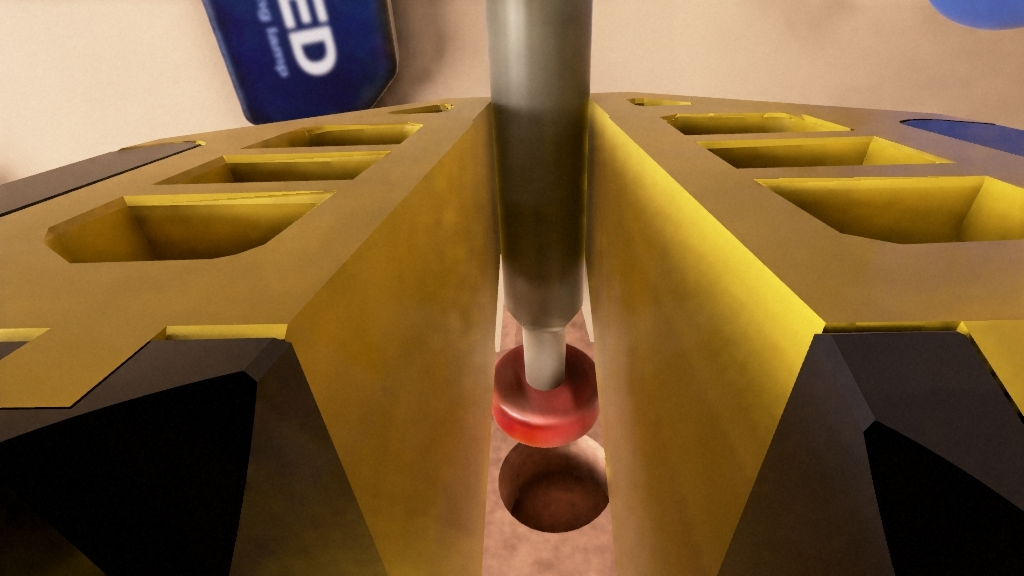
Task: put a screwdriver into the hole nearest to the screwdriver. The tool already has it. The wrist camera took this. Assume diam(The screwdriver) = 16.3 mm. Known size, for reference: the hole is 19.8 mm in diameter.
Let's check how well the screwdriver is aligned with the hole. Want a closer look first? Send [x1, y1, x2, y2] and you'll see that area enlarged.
[280, 6, 850, 576]
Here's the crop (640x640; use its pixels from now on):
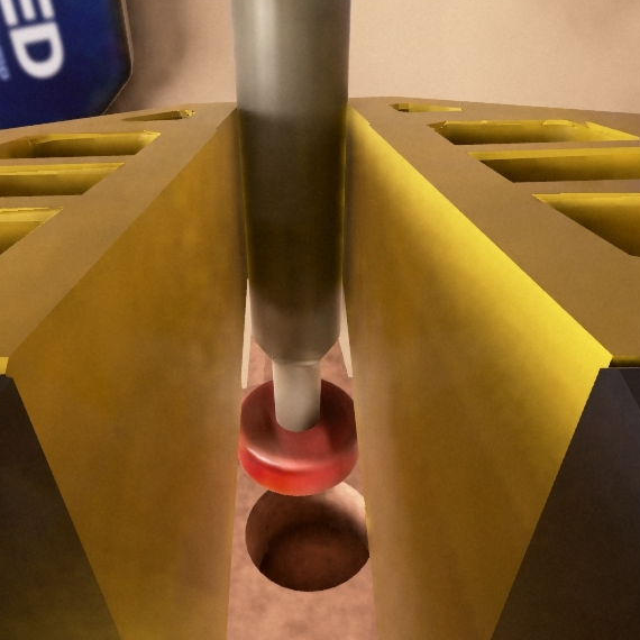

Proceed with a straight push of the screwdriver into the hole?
Not yet. Tilt the screwdriver's rear end 5° left and 3° to the near side, pivoting on its leading end. Then slide it straight in.

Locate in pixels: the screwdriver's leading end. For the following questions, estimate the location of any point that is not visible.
[298, 449]

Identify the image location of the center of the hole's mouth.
[309, 529]

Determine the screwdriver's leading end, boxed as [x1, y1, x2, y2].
[237, 406, 359, 499]

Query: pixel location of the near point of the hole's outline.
[318, 591]

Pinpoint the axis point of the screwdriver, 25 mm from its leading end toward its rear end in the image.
[295, 301]

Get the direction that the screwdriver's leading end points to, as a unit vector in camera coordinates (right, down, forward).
[0.04, 0.78, 0.62]

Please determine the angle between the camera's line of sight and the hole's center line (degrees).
32

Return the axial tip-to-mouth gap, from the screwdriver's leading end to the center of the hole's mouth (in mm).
20

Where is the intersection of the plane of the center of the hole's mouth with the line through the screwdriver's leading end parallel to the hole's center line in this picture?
[309, 529]

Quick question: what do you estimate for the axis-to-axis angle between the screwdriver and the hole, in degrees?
6
